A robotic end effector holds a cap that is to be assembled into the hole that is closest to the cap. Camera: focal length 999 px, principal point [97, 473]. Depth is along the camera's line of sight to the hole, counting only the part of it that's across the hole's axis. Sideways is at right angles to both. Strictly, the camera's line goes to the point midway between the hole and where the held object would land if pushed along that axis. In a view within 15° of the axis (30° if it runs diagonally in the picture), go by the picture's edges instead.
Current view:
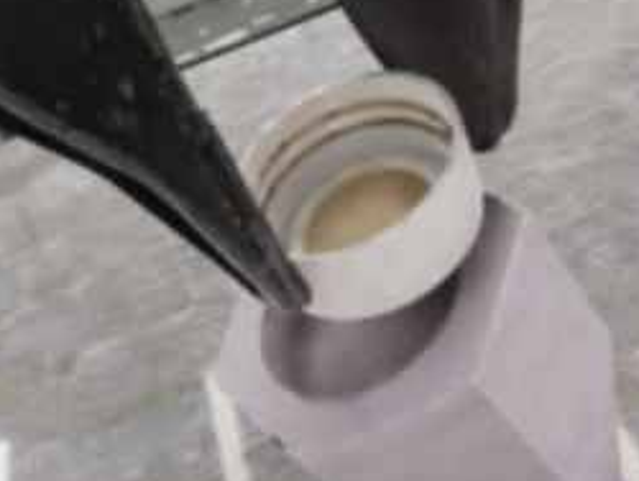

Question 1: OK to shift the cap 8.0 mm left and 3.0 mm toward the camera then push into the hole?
No. Swing the cap's rear end 9° left and 5° away from the camera, pivoting on its leading end. Then make that move, and push it straight in.
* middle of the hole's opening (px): [353, 301]
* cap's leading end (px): [372, 232]
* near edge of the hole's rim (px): [407, 365]
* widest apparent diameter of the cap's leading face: 228 px
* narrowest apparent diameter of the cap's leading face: 158 px
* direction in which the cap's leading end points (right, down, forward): [0.51, 0.43, 0.75]
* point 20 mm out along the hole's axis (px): [275, 220]
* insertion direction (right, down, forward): [0.65, 0.40, 0.64]
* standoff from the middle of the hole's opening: 4.4 mm
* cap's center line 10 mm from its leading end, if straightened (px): [336, 189]
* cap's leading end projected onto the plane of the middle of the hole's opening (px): [388, 250]
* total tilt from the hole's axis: 10°
